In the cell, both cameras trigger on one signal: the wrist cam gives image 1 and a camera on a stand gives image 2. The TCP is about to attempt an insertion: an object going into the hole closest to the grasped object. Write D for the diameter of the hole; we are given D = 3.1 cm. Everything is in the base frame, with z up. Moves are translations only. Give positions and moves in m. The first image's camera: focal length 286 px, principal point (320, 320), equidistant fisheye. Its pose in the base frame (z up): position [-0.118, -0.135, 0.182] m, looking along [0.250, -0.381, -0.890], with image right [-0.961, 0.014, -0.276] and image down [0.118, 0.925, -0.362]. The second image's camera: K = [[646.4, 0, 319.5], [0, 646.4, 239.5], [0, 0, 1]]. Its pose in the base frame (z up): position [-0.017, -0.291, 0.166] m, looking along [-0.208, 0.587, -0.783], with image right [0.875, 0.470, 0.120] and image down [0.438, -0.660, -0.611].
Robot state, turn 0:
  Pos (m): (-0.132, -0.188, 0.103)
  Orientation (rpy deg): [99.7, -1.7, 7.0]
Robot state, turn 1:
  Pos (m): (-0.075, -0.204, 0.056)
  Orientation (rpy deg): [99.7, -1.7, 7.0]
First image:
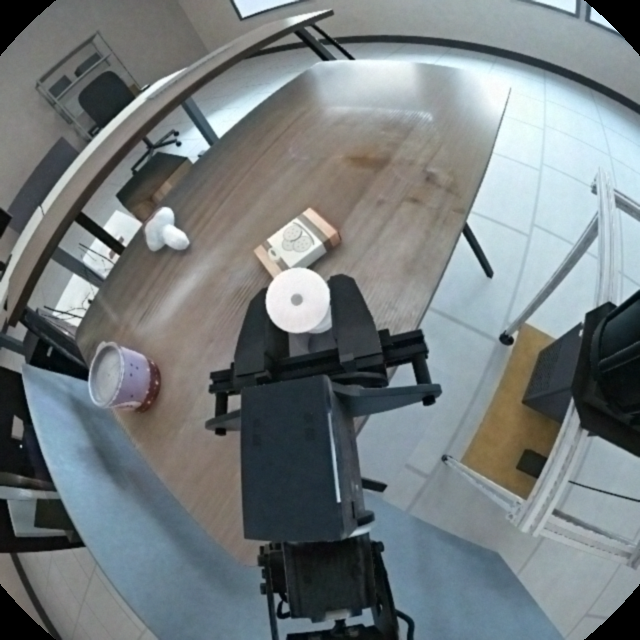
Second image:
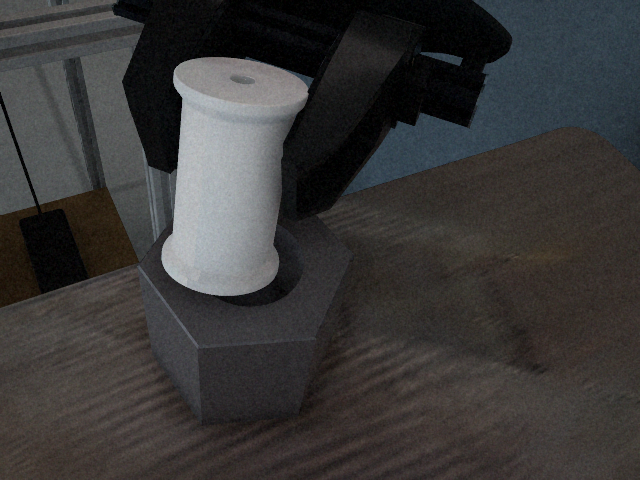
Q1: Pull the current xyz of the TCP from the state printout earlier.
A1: (-0.075, -0.204, 0.056)

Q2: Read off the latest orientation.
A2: [99.7, -1.7, 7.0]

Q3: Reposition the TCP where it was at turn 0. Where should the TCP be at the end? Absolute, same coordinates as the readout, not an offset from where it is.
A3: (-0.132, -0.188, 0.103)

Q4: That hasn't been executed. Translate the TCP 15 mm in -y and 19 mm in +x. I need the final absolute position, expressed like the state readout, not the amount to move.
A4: (-0.056, -0.219, 0.056)
